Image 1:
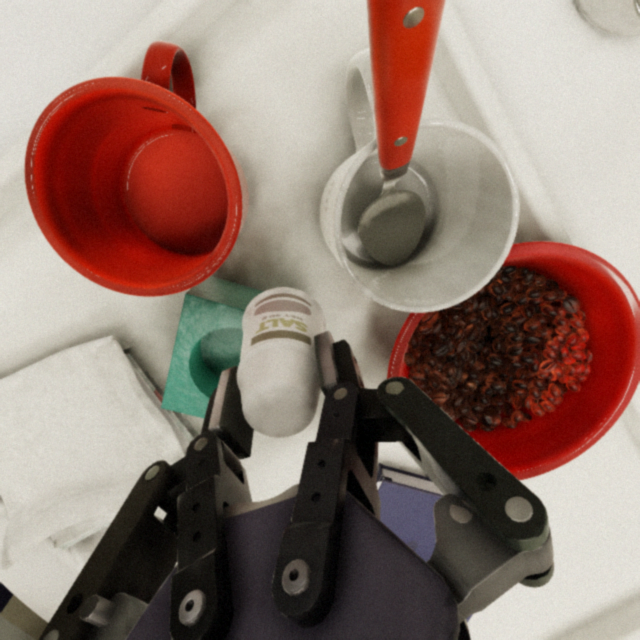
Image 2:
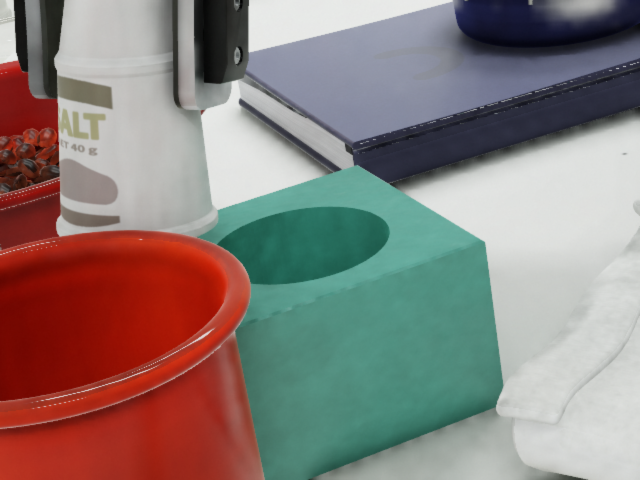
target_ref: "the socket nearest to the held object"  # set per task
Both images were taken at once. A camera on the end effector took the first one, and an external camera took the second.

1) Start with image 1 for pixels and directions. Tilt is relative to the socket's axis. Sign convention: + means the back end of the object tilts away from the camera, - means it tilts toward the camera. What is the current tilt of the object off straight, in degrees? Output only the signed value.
+9

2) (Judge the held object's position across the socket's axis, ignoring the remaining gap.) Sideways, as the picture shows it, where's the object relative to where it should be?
Too far right

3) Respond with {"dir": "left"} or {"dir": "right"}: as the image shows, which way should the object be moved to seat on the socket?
{"dir": "left"}

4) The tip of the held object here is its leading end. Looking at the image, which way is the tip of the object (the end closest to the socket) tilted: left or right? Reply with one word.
left

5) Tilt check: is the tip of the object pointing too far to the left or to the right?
left

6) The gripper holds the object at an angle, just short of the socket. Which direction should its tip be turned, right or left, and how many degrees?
Right, 3 degrees

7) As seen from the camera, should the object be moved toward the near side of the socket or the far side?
far

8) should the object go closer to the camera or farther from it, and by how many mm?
farther from the camera, 38.8 mm
